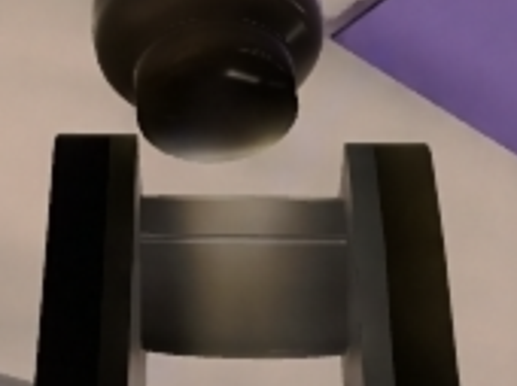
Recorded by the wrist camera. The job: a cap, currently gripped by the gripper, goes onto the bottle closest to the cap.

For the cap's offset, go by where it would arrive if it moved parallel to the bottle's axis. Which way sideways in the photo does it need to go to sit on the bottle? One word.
left

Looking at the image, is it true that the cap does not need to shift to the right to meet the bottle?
Yes

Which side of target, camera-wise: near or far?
Far.

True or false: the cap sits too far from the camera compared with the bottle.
True

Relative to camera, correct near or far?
Near

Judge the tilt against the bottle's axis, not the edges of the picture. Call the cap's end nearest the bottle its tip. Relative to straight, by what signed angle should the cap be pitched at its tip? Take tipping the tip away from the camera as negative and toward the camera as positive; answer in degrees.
-35°

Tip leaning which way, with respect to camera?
Toward the camera.

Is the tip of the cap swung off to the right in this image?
Yes.
